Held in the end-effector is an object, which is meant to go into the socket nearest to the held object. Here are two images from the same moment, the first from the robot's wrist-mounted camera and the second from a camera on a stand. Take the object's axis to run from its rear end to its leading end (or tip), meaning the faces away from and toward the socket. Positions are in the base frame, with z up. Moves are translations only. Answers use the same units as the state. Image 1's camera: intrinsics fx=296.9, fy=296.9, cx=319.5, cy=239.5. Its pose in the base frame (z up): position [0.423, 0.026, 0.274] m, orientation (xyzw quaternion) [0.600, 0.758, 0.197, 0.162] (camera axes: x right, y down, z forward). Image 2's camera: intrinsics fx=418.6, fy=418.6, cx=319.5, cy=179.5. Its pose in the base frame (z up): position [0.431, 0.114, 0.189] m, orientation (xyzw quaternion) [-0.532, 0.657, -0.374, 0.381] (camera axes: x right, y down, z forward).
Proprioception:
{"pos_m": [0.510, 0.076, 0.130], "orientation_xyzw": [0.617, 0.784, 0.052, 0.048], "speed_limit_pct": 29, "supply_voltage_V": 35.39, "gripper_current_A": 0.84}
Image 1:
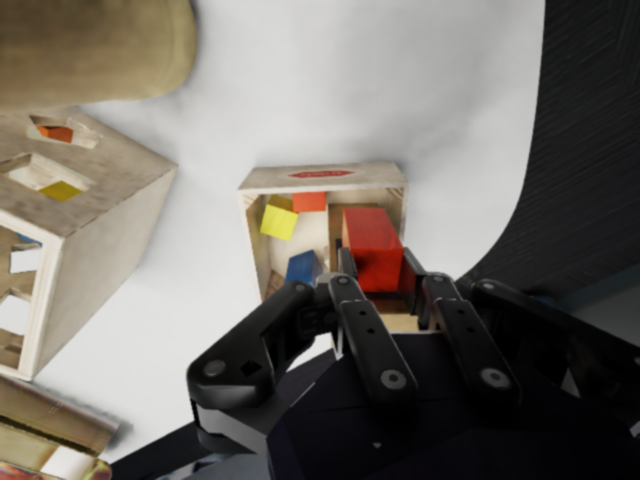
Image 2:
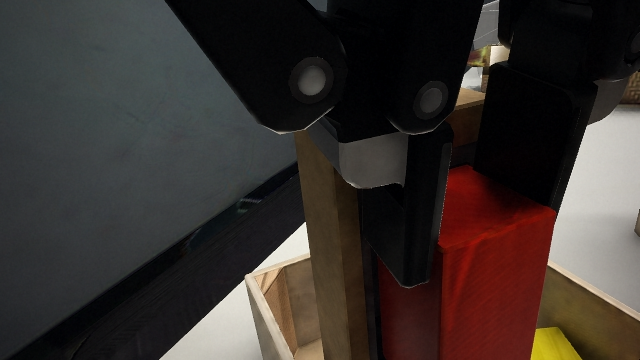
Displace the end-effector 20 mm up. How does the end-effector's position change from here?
[0.000, 0.000, 0.020]
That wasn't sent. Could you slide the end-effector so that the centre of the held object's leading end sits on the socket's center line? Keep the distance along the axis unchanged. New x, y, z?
[0.510, 0.076, 0.128]
